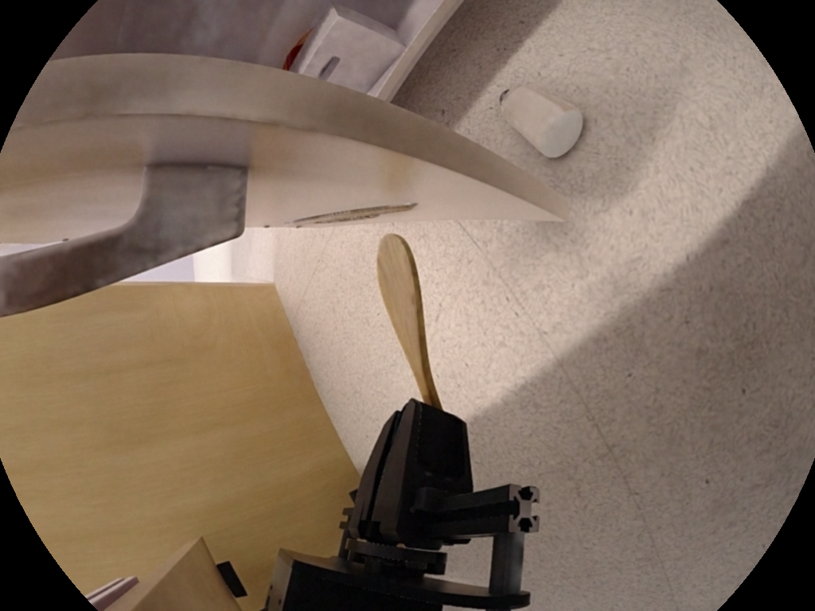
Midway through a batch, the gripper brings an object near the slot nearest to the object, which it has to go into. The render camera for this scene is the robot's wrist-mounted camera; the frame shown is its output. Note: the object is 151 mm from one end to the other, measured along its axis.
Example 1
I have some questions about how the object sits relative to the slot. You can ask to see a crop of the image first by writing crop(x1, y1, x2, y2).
crop(100, 40, 590, 530)
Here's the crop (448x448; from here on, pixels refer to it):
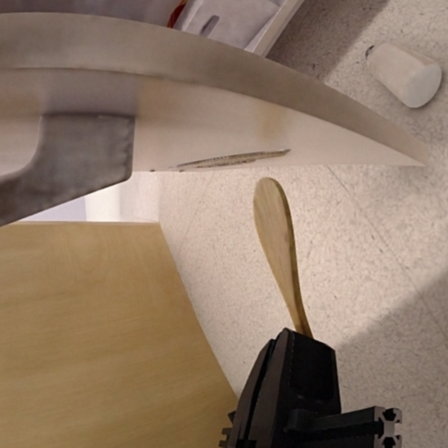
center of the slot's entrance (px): [206, 29]
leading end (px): [261, 182]
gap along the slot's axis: 147.8 mm
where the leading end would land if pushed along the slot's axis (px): [216, 41]
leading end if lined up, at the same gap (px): [249, 174]
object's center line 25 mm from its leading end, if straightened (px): [273, 220]
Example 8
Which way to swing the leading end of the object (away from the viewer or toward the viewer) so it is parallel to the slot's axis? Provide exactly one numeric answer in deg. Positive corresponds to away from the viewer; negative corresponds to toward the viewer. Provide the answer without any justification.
-21
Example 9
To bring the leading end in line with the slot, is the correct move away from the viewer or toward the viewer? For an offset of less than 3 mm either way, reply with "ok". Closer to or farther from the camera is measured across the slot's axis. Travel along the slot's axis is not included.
toward
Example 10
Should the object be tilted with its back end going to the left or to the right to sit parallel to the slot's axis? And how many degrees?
1 degree right
